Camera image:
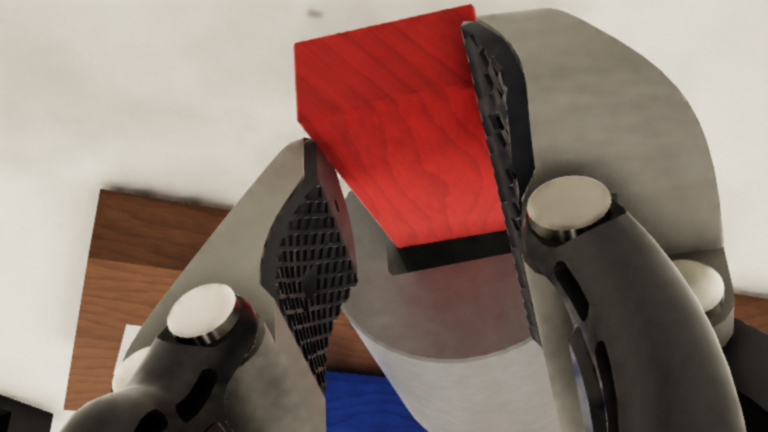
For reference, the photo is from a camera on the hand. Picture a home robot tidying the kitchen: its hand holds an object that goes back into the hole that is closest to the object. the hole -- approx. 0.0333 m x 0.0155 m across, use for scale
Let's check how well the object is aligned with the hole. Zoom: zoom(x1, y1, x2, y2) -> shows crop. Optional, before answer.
zoom(250, 0, 650, 400)
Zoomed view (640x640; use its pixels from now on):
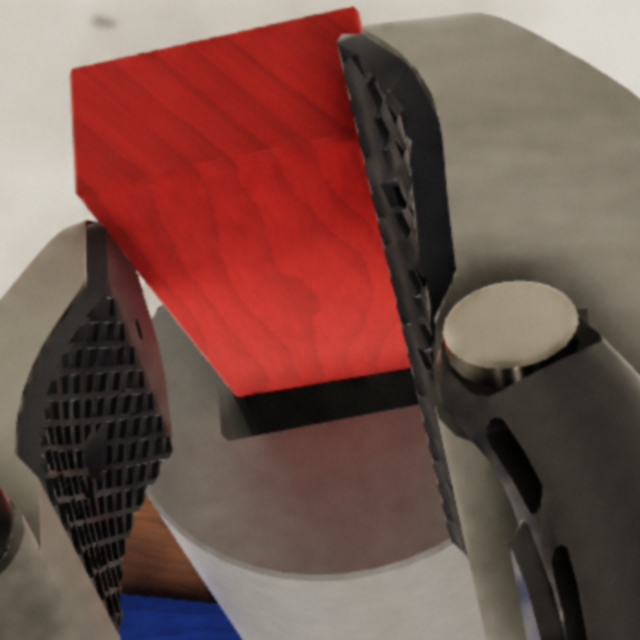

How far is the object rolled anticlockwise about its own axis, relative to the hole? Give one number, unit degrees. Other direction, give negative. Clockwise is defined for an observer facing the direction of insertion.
-2

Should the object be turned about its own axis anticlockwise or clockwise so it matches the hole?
Anticlockwise

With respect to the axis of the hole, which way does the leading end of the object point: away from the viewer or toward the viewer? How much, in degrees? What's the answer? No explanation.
12° away

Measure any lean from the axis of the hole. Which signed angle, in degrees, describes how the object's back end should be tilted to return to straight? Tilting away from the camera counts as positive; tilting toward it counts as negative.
+12°
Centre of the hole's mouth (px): (332, 372)
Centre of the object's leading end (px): (330, 365)
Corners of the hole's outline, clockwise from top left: (214, 350), (442, 304), (461, 396), (221, 442)
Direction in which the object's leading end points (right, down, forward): [0.24, 0.37, 0.90]
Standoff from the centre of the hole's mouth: 2 mm
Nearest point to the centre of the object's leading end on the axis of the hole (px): (329, 363)
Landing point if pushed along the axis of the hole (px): (334, 375)
